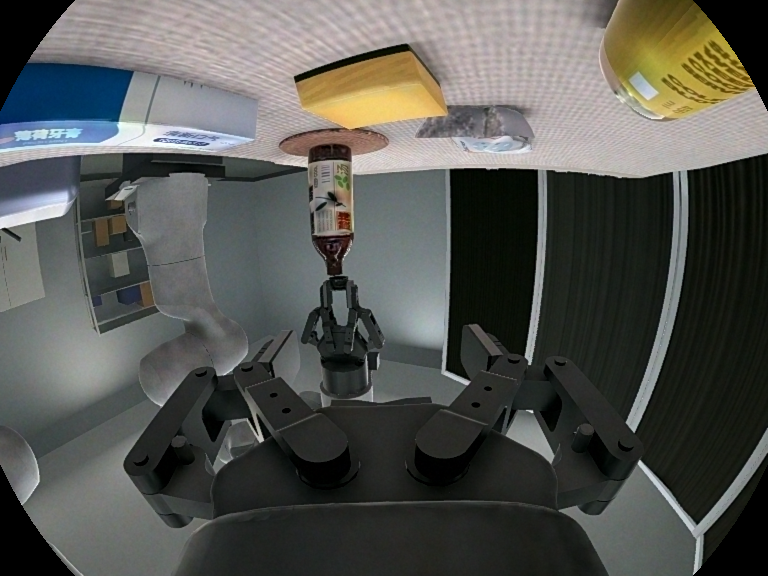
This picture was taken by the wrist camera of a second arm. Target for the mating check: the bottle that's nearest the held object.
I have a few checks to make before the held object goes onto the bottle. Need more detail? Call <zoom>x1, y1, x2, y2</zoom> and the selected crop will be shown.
<zoom>280, 210, 380, 310</zoom>
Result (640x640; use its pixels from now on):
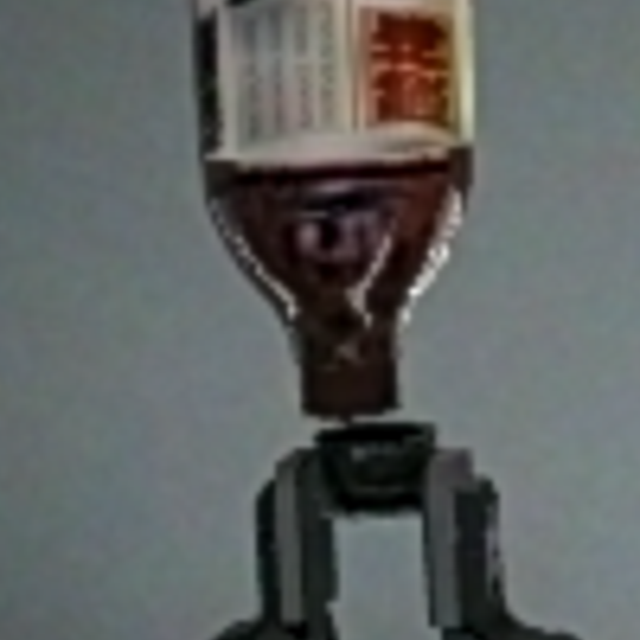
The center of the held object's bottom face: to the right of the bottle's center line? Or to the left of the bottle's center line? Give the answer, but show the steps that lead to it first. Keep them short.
Leading end at [374, 433], bottle at [350, 410]
Gap along the axis ≈ 4.9 mm
Pushed straight on, it lands at [373, 412]
Its miss has a component of 22.7 px right
Scale that way ≈ 4.32 px/mm
Offset = 22.7 / 4.32 = 5.3 mm
Final answer: Right
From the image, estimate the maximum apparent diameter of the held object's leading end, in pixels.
128 px
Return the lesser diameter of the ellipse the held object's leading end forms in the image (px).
25 px
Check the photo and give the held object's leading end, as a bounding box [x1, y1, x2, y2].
[311, 420, 438, 447]
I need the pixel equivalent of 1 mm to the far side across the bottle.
0.8
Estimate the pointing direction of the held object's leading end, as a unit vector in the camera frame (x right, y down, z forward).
[-0.03, -0.97, -0.24]
